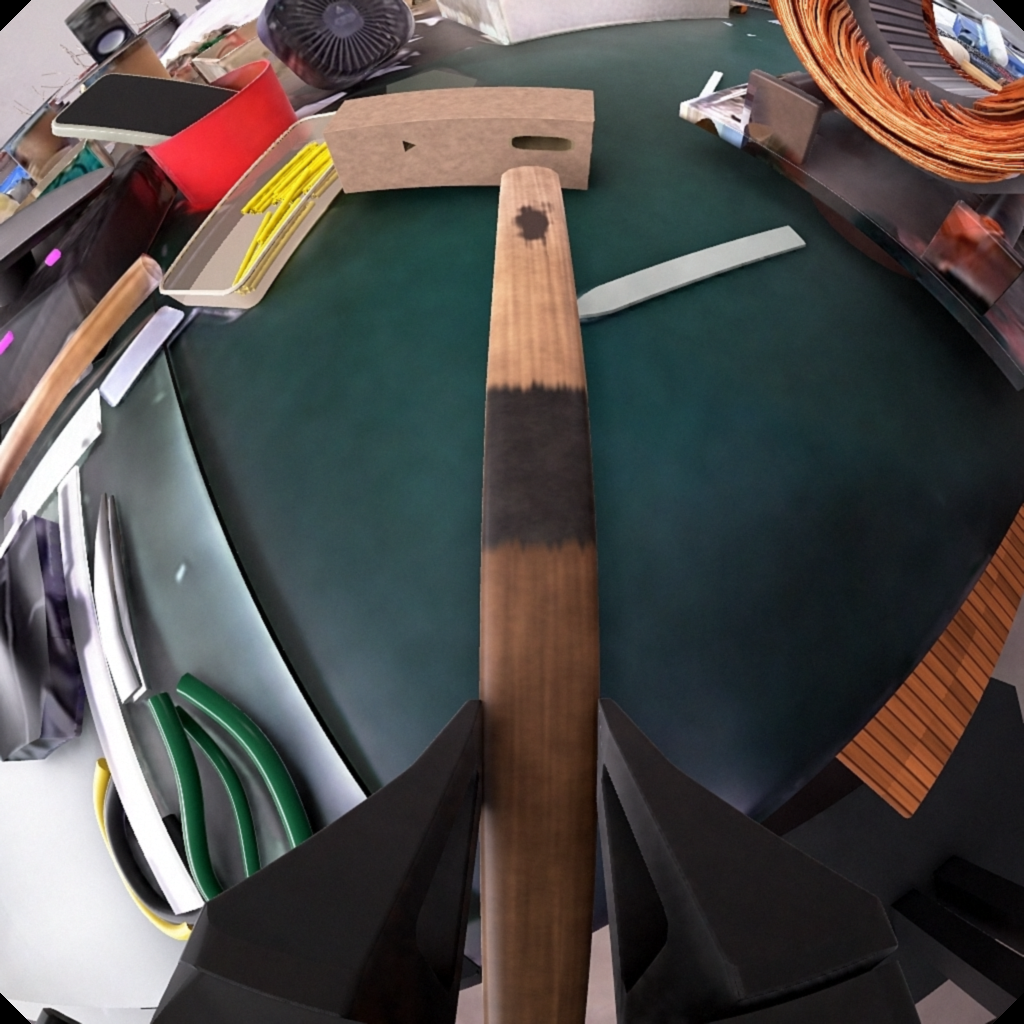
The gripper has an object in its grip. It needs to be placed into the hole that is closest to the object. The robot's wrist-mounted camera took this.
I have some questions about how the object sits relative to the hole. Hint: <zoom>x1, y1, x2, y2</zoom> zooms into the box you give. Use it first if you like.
<zoom>450, 100, 660, 310</zoom>
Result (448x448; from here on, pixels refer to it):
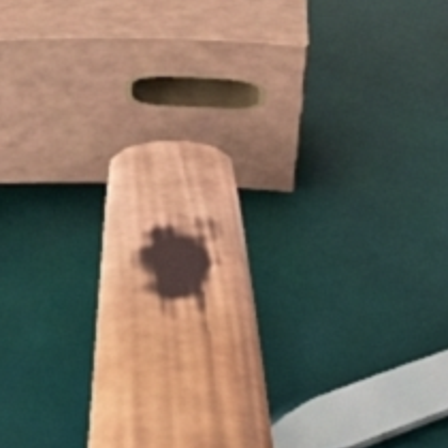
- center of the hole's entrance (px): (195, 92)
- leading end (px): (170, 144)
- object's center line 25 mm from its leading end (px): (173, 220)
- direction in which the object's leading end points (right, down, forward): [0.00, -0.96, 0.28]
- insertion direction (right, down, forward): [0.10, -0.96, 0.26]
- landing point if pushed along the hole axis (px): (178, 91)
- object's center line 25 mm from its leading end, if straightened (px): (159, 222)
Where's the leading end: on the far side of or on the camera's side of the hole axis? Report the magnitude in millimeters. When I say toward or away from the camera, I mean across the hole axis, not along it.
0.3 mm to the far side
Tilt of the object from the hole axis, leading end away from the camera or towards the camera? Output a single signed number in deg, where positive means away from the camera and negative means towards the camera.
+2
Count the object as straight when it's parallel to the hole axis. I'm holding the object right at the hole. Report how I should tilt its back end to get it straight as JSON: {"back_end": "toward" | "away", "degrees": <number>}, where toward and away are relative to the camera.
{"back_end": "away", "degrees": 2}
